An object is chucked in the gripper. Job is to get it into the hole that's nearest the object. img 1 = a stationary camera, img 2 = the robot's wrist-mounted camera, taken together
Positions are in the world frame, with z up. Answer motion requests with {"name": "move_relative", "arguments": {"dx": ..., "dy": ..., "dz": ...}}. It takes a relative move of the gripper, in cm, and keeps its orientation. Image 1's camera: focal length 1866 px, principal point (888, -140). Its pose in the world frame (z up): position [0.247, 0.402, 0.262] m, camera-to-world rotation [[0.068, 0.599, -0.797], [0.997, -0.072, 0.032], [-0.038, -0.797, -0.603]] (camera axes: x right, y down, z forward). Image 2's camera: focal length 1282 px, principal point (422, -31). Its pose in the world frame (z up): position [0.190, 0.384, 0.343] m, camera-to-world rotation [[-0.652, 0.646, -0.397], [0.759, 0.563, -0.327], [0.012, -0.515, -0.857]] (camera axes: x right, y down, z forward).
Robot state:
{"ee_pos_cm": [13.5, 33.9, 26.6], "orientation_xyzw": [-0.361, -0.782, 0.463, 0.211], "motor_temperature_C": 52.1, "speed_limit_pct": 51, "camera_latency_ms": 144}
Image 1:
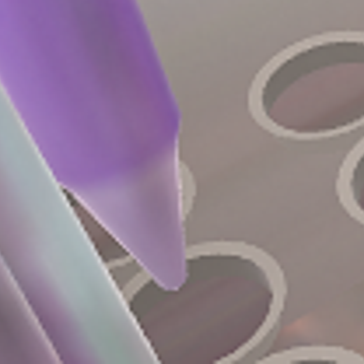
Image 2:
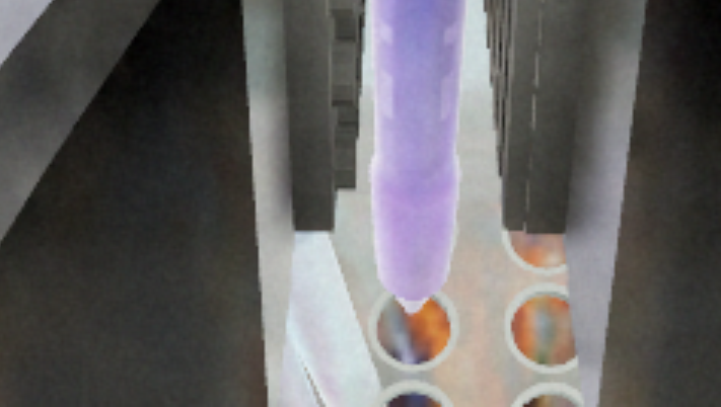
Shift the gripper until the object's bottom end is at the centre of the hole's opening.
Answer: {"name": "move_relative", "arguments": {"dx": 0.1, "dy": 0.2, "dz": -0.1}}
